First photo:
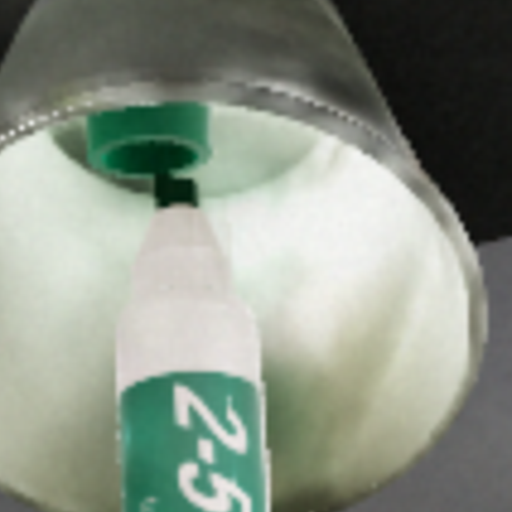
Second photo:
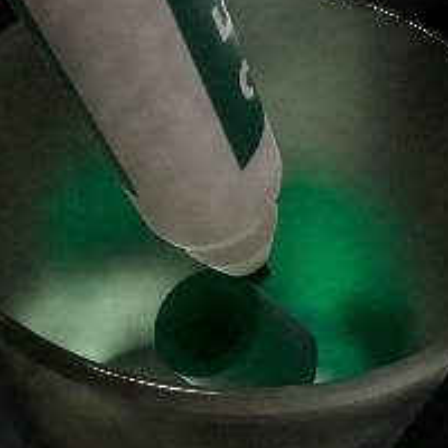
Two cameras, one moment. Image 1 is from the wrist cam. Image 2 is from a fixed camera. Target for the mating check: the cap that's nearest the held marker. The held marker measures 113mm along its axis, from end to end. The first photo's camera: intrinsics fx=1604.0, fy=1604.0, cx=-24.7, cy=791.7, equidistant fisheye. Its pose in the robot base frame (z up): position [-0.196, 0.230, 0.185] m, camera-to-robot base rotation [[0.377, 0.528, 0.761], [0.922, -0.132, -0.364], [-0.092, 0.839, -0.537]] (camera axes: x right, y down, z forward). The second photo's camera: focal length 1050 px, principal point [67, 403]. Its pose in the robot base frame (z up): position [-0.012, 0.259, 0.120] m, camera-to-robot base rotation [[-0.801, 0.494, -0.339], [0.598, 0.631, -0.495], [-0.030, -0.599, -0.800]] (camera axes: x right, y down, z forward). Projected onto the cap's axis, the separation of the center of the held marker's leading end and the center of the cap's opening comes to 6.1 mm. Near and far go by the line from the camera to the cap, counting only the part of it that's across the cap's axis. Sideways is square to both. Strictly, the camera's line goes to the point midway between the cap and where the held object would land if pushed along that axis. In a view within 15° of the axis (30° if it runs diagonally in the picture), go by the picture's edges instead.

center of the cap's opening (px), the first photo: [150, 158]
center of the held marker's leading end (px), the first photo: [170, 174]
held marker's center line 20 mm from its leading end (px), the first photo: [180, 317]
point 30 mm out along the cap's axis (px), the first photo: [160, 378]
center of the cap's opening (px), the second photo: [204, 321]
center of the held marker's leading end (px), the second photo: [251, 274]
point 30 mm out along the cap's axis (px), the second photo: [93, 230]
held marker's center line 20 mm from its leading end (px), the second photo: [209, 188]
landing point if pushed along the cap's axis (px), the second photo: [269, 292]
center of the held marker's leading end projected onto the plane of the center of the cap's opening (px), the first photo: [168, 129]
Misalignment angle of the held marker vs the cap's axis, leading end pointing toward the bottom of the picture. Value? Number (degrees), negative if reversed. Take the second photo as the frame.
10
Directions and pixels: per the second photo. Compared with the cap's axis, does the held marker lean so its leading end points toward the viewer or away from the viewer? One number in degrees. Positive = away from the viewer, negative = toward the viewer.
3
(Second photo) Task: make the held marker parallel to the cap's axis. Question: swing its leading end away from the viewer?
no
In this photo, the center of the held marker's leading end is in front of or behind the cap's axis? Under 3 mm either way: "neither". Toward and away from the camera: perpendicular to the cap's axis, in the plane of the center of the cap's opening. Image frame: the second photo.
in front
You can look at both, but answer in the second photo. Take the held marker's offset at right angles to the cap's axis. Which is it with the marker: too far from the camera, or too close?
Too close to the camera, 4.6 mm.
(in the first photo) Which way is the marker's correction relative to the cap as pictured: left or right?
Left
